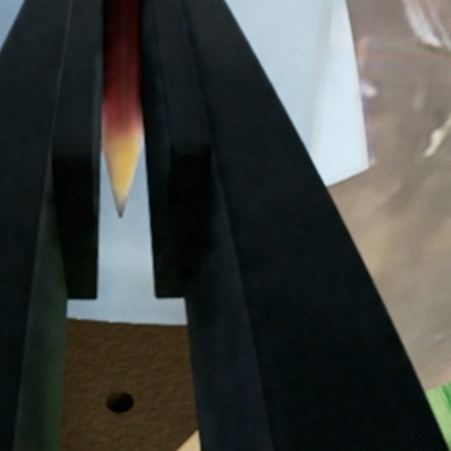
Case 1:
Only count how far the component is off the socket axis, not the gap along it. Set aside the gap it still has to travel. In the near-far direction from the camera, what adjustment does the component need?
Move it nearer the camera.

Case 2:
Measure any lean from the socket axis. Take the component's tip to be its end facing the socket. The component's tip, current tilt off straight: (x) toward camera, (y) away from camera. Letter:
x
